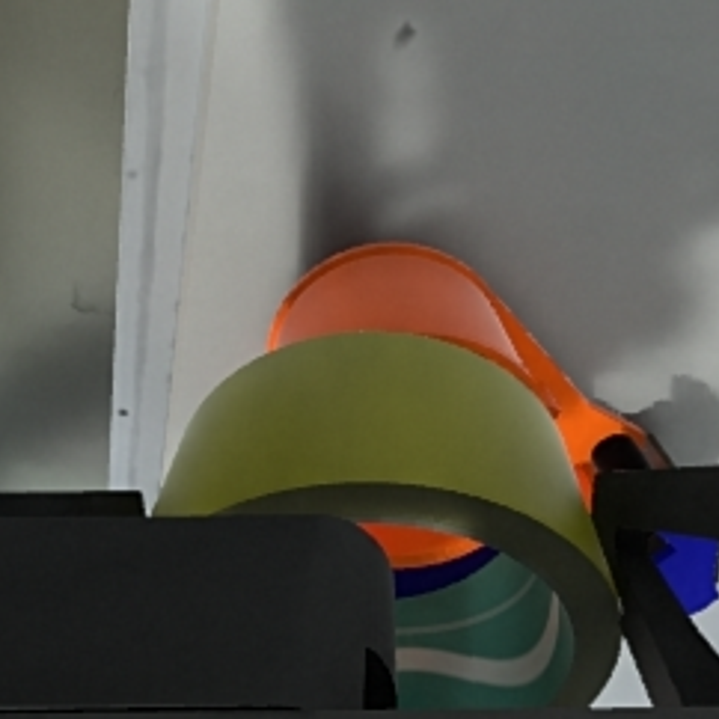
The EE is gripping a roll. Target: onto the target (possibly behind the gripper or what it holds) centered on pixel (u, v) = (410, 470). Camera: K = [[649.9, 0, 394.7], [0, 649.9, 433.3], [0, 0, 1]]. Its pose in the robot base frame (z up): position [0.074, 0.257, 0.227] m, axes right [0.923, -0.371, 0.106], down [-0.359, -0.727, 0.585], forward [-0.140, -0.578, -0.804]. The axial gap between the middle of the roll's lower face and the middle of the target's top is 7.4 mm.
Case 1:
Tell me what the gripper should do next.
Tilt the roll's rear end 5° right, pivoting on its leading end. Shift the roll 10.3 mm right and 1.7 mm towards the camera. Then slide it straight on.
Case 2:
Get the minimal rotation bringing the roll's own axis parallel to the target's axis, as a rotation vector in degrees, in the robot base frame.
[1, 5, 0]
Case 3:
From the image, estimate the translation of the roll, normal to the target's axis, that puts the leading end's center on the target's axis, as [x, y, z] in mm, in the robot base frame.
[10.4, -1.0, 0.0]
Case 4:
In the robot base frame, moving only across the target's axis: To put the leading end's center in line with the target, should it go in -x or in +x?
+x
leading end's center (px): [373, 501]
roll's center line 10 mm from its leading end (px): [373, 530]
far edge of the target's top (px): [424, 568]
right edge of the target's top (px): [555, 446]
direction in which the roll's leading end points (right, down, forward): [-0.01, -0.61, 0.79]
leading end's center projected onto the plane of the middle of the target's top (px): [371, 481]
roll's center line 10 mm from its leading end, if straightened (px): [377, 529]
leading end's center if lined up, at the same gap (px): [414, 489]
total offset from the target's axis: 10.4 mm
